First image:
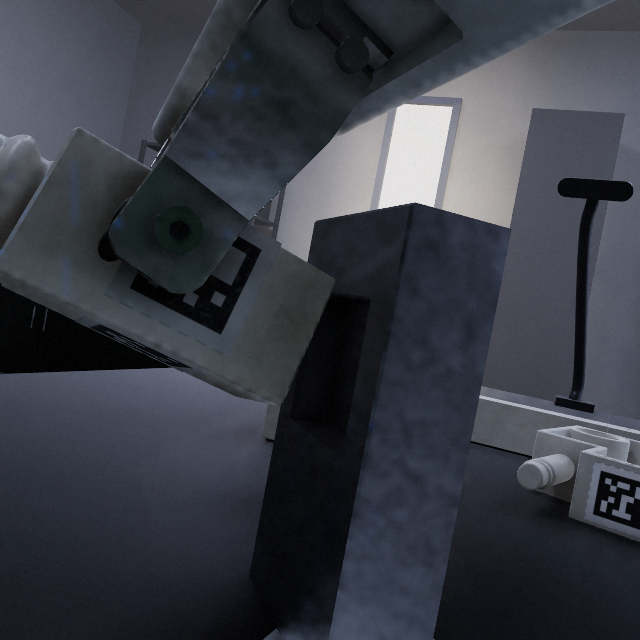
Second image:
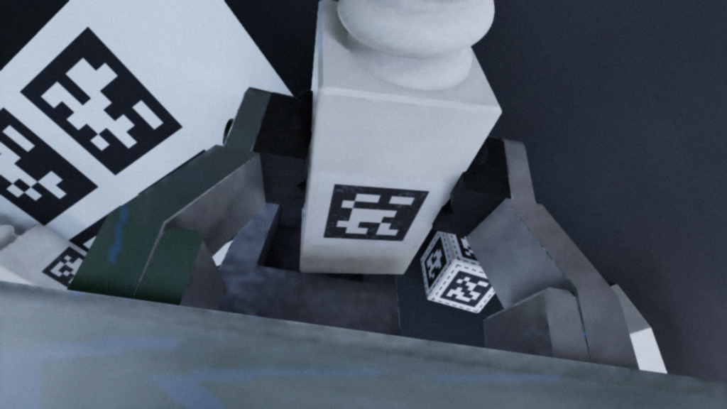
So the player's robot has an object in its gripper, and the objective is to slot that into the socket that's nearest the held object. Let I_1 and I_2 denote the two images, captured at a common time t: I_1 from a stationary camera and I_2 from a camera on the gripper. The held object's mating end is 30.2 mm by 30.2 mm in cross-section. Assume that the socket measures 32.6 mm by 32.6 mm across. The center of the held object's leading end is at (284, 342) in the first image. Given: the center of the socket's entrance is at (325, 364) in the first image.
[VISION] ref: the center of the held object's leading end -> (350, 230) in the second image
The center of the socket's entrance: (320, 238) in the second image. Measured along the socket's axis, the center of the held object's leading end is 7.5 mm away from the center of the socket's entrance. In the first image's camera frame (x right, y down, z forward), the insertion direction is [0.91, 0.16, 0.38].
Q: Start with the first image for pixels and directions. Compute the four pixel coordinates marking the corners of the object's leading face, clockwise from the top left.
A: (286, 292), (338, 279), (282, 407), (237, 397)
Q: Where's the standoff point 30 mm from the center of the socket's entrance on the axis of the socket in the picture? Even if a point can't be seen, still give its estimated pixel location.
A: (193, 345)
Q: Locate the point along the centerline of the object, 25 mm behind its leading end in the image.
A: (189, 292)
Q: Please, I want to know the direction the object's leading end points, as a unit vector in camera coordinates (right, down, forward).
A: [0.81, 0.45, 0.36]
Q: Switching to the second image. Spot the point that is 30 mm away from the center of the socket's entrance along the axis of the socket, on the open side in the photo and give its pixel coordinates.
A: (334, 155)
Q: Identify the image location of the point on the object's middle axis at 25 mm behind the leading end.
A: (366, 176)
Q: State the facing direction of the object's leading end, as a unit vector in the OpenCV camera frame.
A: [-0.19, 0.60, 0.78]
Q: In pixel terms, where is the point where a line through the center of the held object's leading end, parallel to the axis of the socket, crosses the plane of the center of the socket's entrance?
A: (346, 248)
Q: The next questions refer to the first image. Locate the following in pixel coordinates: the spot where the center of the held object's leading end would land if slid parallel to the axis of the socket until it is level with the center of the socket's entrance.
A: (314, 347)
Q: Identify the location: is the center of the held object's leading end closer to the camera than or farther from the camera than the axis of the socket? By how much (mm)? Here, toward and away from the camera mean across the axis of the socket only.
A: 8.6 mm farther
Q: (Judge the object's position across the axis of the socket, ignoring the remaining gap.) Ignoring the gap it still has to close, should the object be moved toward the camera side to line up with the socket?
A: Yes
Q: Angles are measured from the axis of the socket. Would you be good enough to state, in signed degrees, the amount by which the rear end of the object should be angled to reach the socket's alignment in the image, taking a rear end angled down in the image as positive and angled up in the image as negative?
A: +17.7°
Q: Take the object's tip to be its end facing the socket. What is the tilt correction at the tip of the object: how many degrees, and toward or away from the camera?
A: 1.6° toward the camera
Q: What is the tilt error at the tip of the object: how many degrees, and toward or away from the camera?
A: 1.6° away from the camera
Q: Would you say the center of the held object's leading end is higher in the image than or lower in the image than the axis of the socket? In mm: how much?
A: 3.5 mm higher
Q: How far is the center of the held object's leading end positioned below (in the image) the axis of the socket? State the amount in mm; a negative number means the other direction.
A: -3.5
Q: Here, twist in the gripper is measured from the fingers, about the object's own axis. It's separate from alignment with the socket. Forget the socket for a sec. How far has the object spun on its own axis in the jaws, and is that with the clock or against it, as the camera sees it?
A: 8.6 degrees against the clock
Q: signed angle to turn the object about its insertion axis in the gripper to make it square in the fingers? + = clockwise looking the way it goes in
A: +8.6°
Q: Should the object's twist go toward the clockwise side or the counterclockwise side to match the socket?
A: clockwise
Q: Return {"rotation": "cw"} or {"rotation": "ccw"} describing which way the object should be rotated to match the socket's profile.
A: {"rotation": "cw"}
